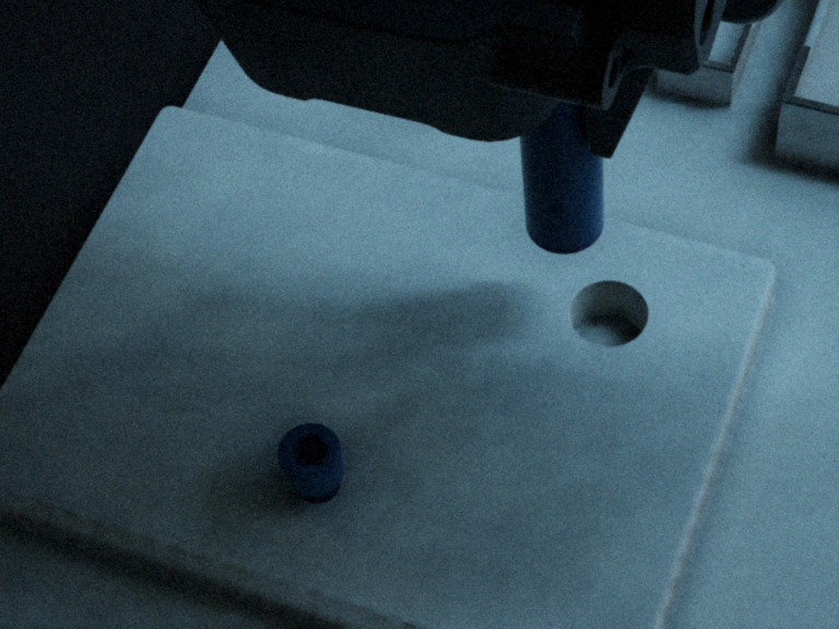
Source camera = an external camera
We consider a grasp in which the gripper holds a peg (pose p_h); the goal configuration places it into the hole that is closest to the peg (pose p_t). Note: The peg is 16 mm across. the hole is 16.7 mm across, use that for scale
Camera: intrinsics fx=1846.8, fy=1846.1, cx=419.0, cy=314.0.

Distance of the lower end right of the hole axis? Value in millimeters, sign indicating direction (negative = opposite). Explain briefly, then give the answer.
Lower end at [564, 223], hole at [608, 313]
Gap along the axis ≈ 25.8 mm
Pushed straight in, it lands at [566, 292]
Its miss has a component of 42.0 px left
Scale that way ≈ 4.63 px/mm
Offset = 42.0 / 4.63 = 9.1 mm
So: -9.1
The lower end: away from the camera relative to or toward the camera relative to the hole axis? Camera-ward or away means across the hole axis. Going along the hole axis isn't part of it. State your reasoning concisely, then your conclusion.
Lower end at [564, 223], hole at [608, 313]
Gap along the axis ≈ 25.8 mm
Pushed straight in, it lands at [566, 292]
Its miss has a component of 20.4 px away from the camera
Scale that way ≈ 3.86 px/mm
Offset = 20.4 / 3.86 = 5.3 mm
So: away
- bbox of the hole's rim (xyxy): [569, 280, 647, 345]
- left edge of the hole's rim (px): [569, 313]
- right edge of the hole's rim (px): [648, 312]
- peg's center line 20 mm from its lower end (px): [562, 163]
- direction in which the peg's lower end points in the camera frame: [0.09, 0.55, 0.83]
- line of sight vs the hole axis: 33°
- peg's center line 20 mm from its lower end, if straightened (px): [563, 164]
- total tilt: 1°
